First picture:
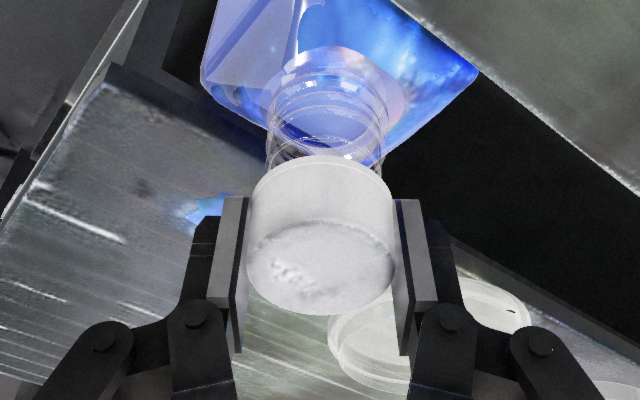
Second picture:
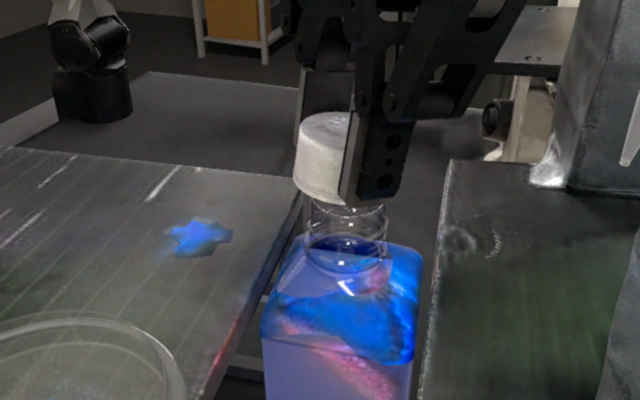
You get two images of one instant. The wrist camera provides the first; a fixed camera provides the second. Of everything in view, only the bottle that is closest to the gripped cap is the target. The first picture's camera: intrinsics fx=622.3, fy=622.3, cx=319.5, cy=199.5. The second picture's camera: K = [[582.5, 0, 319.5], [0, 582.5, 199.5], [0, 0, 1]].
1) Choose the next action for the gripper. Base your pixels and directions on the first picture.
Tilt the gripped cap's rear end 6° away from the camera, pivoting on its leading end. Shift the gripped cap 3.8 mm towards the camera. Then slide it straight on.
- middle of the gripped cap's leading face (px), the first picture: (321, 209)
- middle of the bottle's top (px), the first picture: (322, 177)
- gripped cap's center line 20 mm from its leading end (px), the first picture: (320, 262)
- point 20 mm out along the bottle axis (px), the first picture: (319, 232)
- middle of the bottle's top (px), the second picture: (348, 196)
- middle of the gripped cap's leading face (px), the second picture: (341, 180)
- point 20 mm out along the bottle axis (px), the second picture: (349, 155)
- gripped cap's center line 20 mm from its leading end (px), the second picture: (346, 137)
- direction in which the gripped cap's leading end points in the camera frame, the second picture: [-0.10, 0.86, 0.50]
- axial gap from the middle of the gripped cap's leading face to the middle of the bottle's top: 8.8 mm
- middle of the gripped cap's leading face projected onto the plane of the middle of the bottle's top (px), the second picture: (340, 198)
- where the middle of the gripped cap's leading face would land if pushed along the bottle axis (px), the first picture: (322, 186)

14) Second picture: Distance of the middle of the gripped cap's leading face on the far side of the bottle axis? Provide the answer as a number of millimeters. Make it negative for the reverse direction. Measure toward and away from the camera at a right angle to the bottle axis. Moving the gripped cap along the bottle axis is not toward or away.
-1.8

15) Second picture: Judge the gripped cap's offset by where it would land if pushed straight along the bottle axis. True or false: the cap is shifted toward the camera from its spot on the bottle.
True

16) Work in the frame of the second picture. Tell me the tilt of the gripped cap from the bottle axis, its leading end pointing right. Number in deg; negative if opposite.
-6

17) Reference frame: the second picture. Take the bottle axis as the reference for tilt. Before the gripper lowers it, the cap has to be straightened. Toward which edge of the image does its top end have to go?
Left
